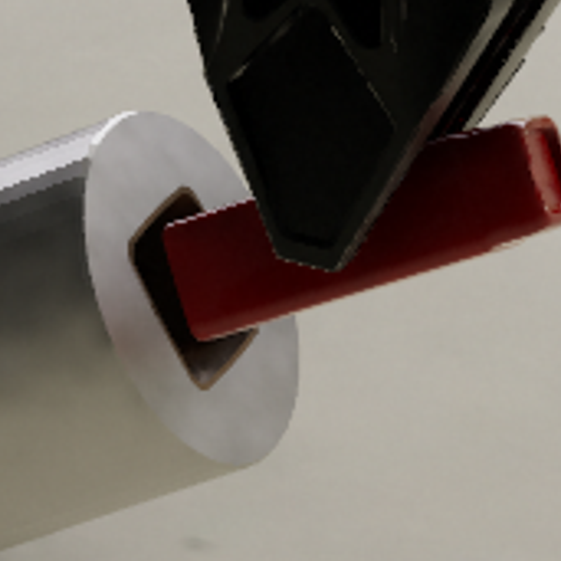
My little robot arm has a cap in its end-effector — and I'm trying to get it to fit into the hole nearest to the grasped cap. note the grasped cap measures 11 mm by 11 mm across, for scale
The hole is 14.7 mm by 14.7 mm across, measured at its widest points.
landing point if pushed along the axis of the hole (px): (157, 294)

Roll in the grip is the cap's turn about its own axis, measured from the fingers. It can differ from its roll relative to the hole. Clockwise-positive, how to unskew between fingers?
-9°

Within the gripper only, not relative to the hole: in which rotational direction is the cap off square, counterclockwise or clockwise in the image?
Clockwise
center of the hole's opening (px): (194, 287)
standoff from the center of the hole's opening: 5 mm
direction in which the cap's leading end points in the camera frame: [-0.88, 0.26, 0.40]

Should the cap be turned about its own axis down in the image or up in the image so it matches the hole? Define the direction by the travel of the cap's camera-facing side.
down

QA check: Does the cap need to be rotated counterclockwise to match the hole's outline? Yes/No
Yes
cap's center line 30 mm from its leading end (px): (499, 185)

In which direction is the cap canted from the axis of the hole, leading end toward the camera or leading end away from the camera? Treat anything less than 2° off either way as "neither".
toward

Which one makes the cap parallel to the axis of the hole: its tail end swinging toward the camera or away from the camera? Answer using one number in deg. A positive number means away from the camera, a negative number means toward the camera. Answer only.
-5
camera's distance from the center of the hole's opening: 57.9 cm
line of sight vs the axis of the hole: 59°
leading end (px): (200, 278)
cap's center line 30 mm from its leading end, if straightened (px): (483, 177)
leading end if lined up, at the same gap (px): (237, 272)
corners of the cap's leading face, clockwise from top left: (156, 225), (208, 213), (244, 331), (192, 345)

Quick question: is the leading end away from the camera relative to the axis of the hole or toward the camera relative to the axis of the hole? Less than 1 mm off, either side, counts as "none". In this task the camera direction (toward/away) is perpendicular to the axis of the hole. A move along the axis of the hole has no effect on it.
toward

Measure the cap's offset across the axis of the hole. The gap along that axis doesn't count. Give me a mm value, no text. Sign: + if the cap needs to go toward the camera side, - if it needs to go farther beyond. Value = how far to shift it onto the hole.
-6

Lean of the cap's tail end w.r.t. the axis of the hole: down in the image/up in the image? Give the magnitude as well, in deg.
down, 2°
